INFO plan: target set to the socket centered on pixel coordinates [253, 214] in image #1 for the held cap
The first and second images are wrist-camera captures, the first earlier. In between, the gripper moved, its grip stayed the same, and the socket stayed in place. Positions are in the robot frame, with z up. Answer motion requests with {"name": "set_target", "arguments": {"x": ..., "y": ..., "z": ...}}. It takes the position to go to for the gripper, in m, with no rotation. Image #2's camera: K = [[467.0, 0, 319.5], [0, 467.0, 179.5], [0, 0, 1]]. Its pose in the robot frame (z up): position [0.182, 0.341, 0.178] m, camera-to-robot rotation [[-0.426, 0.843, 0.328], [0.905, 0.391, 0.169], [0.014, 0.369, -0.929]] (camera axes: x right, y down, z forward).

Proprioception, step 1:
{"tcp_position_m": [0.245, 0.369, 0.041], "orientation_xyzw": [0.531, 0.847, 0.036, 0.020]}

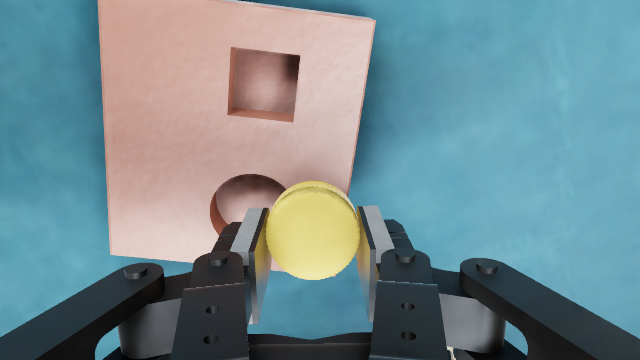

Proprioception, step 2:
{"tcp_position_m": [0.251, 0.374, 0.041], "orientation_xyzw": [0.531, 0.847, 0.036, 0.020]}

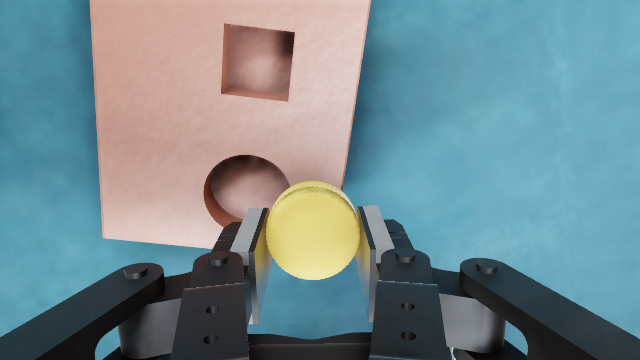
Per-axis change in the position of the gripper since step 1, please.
[0.006, 0.005, 0.000]
